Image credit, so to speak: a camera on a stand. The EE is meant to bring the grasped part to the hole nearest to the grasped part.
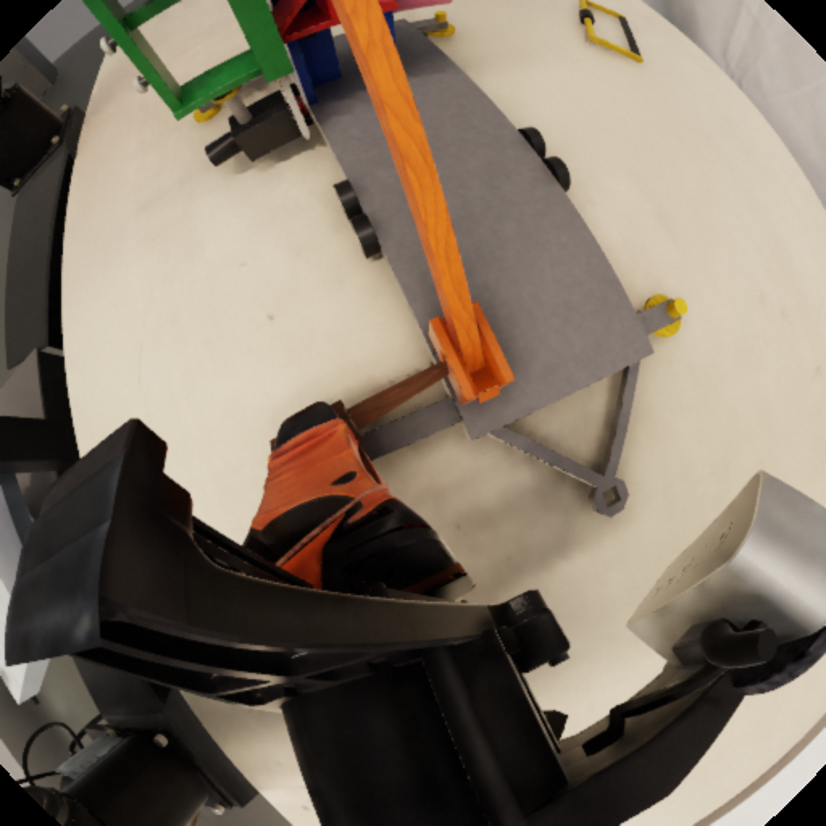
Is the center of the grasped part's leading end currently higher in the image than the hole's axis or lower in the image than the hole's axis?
lower
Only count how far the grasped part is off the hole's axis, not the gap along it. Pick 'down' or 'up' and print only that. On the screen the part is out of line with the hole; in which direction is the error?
down
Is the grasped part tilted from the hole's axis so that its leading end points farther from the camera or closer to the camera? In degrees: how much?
4.9 degrees farther
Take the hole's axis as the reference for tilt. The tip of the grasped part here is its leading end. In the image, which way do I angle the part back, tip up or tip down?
Tip down
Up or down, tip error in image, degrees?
Up 4.7°
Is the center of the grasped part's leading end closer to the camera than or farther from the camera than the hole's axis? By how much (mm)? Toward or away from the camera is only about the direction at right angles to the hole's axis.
Hard to tell from this view: probably between 15.0 mm closer and 8.0 mm farther. A closer look or another angle would help.
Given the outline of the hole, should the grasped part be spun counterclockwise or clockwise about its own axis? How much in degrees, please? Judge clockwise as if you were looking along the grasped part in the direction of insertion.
Unclear from this view: probably between 17.0 degrees clockwise and 33.0 degrees counterclockwise. A closer look or another angle would help.
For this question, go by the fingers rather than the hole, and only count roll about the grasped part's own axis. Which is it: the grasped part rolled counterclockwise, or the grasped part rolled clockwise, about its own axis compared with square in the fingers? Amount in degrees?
Hard to tell from this view: somewhere between 37.0 degrees clockwise and 13.0 degrees counterclockwise. I'd look again from closer, or from another side.
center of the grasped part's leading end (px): (445, 367)
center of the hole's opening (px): (444, 360)
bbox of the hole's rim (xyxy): [439, 348, 449, 372]
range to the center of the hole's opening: 14.4 cm
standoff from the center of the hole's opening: 1.2 mm
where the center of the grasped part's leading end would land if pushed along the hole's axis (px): (448, 366)
